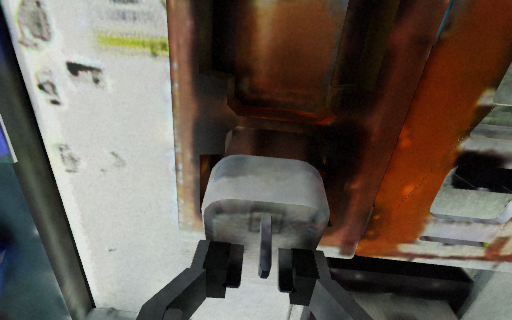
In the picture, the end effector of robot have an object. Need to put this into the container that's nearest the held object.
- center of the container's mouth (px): (269, 192)
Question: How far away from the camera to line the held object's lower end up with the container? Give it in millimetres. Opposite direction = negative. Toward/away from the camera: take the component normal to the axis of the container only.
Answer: +1.4
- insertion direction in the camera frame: [0.05, -0.42, 0.91]
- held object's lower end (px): (261, 205)
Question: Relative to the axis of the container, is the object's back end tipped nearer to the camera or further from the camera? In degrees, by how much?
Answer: further, 15°
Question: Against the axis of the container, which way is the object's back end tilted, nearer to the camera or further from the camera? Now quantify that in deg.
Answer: further, 15°
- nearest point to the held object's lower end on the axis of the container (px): (269, 207)
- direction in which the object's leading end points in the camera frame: [0.05, -0.64, 0.76]
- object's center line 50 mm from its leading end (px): (257, 297)
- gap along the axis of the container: 15.4 mm
